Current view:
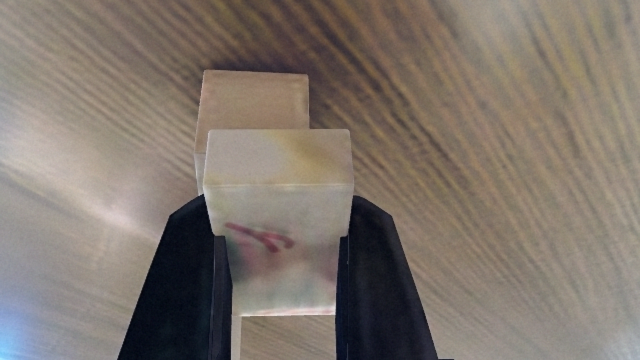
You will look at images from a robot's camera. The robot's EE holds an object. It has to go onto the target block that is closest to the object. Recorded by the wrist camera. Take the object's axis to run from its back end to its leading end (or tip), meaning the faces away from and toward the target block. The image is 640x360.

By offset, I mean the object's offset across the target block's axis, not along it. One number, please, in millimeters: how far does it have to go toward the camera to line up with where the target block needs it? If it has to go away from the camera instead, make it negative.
-5.8 mm
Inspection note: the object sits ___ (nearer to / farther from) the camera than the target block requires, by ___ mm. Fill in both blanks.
Nearer to, 5.8 mm
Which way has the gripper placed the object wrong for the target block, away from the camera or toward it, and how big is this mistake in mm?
Toward the camera, 5.8 mm.
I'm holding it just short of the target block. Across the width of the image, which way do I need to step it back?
To the left.
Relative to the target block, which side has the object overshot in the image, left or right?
Right
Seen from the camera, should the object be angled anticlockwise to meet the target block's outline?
No
